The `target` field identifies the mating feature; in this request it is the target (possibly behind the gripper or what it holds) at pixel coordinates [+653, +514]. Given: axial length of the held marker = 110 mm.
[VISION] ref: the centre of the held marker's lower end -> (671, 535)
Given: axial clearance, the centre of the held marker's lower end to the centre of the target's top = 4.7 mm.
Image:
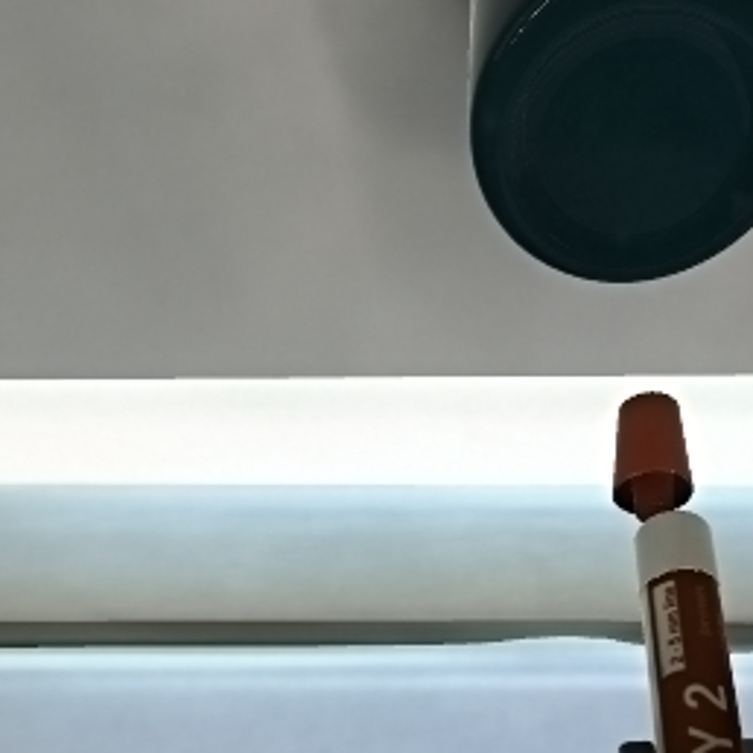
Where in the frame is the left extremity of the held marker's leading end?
(632, 541)

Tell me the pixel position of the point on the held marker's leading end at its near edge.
(670, 508)

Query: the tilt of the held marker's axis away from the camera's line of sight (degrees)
49

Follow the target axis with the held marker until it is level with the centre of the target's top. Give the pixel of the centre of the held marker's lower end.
(670, 517)

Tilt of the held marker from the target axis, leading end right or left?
Left

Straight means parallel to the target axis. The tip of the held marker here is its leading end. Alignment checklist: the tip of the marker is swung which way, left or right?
left

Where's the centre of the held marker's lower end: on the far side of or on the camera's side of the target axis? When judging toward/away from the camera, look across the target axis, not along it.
Far side

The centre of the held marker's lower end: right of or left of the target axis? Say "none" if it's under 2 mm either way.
Right

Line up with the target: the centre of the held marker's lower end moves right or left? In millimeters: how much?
4 mm left

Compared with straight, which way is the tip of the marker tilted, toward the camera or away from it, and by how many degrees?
Away from the camera, 11°
